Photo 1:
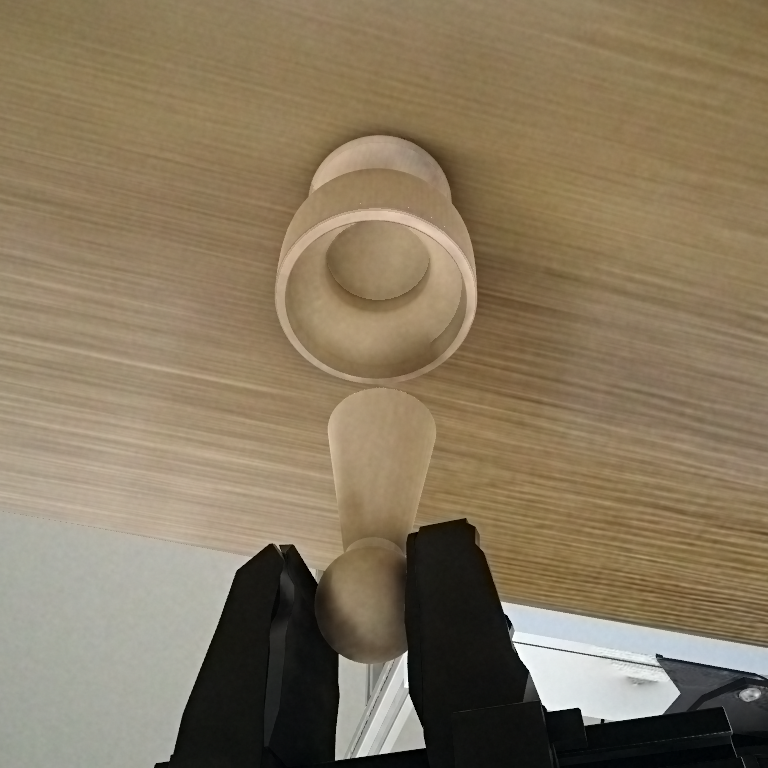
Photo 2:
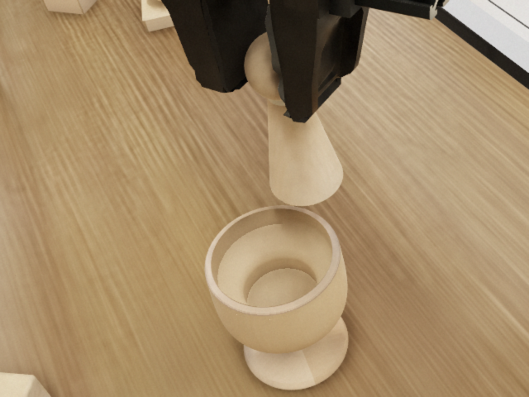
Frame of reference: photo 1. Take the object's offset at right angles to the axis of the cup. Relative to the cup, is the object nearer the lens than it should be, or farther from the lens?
Farther
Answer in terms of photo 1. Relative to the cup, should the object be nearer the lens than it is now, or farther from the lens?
Nearer
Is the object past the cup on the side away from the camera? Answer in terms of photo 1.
Yes
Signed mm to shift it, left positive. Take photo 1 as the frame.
2.1 mm
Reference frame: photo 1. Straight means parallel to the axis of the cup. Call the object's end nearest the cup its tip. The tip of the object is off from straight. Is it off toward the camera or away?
away
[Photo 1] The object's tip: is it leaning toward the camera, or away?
away
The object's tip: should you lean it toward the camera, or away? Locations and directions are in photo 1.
toward
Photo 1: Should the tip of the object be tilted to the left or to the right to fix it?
The tip should be tilted to the left.
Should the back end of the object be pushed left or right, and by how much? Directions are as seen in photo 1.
Right, 2°
